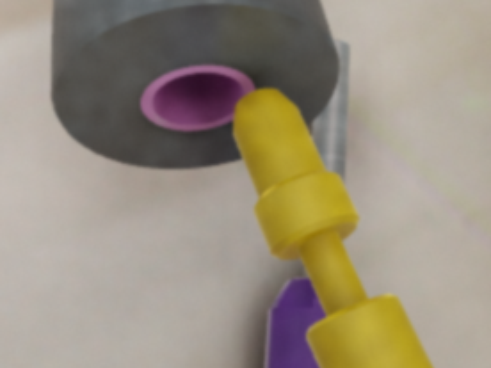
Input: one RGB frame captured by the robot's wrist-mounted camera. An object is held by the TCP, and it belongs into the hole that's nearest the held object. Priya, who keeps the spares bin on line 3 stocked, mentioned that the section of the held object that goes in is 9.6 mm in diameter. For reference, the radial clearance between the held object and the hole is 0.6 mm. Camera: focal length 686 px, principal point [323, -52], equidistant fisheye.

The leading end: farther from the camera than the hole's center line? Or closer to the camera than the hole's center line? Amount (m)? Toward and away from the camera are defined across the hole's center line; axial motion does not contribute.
Closer, 0.0020 m

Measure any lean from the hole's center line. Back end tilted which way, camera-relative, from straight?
Away from the camera.

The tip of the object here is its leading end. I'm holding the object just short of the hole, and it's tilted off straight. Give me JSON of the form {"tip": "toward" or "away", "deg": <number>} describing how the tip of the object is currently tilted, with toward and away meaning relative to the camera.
{"tip": "toward", "deg": 4}

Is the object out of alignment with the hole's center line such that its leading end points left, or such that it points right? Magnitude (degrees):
Left, 9°

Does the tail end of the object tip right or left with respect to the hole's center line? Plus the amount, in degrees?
Right, 9°
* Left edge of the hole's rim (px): [152, 107]
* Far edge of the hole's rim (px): [204, 123]
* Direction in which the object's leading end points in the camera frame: [-0.39, -0.70, 0.60]
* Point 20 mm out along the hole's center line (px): [227, 263]
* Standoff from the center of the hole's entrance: 0.0027 m
